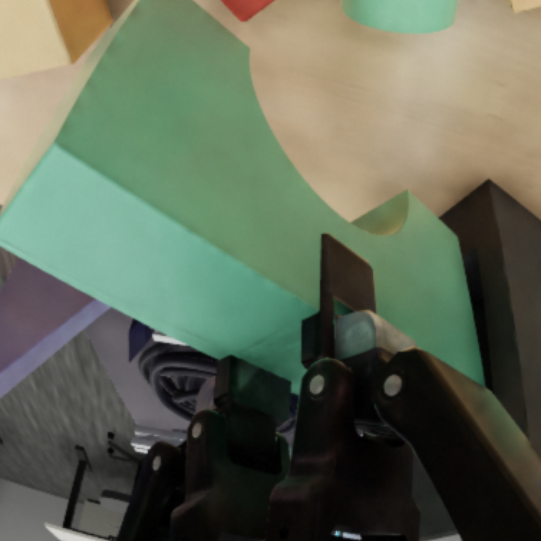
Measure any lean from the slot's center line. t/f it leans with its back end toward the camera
true
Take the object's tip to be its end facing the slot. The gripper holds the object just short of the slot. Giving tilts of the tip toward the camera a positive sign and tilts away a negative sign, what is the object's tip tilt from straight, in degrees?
-13.5°
